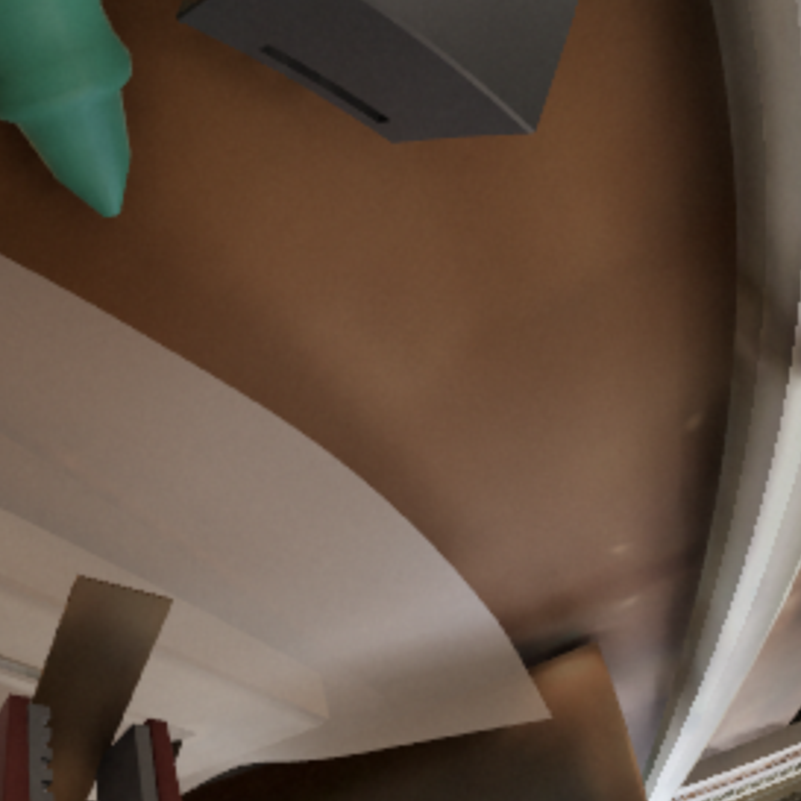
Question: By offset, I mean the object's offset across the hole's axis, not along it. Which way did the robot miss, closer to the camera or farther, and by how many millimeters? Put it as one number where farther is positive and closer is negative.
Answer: +19.7 mm

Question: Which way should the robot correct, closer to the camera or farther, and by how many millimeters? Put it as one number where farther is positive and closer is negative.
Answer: -19.7 mm
